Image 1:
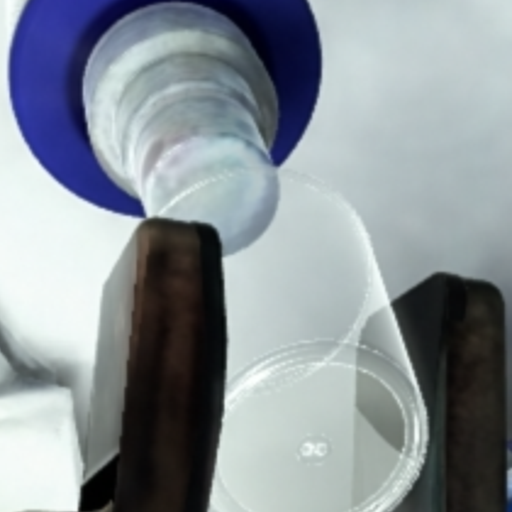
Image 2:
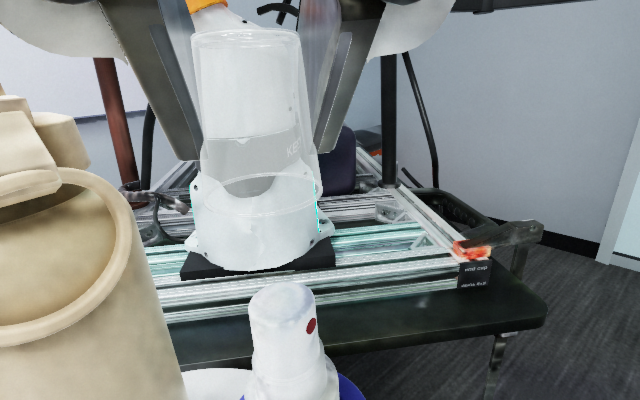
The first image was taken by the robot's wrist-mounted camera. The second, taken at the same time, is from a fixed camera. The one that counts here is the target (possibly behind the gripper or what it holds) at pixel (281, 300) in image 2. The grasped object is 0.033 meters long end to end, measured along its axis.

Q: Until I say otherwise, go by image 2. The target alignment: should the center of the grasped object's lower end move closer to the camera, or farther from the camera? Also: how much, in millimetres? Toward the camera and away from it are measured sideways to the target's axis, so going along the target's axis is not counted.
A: closer, 2 mm

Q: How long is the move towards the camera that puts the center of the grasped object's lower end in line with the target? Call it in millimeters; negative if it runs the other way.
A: 2

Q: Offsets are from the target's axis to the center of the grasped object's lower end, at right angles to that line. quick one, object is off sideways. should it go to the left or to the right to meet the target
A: to the right

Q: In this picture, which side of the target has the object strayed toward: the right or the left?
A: It has strayed toward the left.

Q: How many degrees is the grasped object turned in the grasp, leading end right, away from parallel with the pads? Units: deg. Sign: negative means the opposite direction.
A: 0
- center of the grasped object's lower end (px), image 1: (250, 283)
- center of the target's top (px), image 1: (213, 199)
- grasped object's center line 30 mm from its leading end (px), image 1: (307, 432)
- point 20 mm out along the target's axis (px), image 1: (238, 265)
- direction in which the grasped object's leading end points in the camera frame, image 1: [-0.16, -0.42, 0.89]
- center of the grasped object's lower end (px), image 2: (264, 193)
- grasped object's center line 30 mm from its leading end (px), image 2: (248, 52)
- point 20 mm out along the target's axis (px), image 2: (273, 233)
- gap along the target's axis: 30 mm
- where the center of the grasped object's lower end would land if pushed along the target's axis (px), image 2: (277, 296)
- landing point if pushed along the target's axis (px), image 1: (211, 182)
